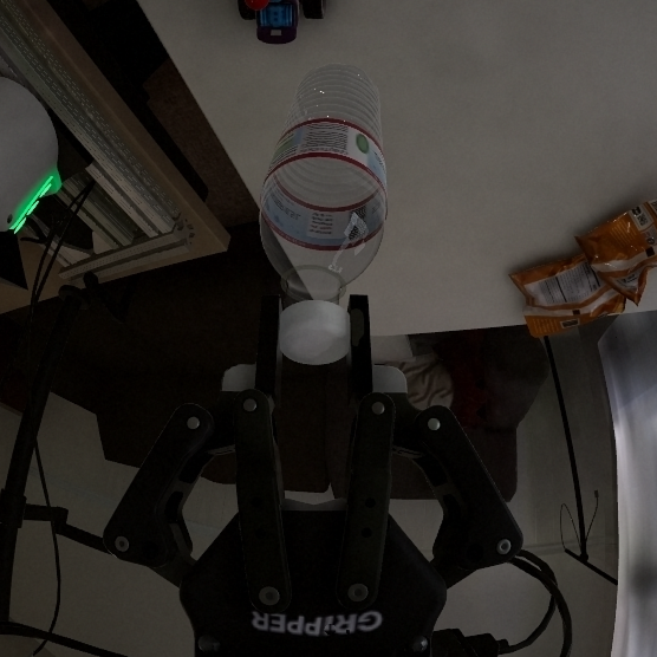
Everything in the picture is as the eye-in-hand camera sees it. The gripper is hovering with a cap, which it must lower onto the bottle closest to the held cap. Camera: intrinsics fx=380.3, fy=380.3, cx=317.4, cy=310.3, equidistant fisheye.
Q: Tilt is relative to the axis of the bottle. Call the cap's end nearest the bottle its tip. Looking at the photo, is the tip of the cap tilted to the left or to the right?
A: To the left.
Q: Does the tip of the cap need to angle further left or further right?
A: Further right
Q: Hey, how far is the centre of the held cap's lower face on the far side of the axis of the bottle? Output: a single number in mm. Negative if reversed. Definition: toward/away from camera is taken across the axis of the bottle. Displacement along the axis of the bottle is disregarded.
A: -3.0
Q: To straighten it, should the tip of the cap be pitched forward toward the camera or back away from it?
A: The tip should be pitched forward toward the camera.
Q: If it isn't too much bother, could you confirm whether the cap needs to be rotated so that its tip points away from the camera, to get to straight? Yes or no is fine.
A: No
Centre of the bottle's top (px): [310, 306]
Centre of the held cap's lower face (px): [315, 322]
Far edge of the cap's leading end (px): [312, 342]
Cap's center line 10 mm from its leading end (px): [314, 344]
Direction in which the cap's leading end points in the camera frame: [0.01, -0.79, 0.61]
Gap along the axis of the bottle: 8.8 mm
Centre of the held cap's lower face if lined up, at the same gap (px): [308, 325]
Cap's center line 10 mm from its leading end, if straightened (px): [312, 345]
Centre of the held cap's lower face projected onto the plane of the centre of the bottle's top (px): [317, 303]
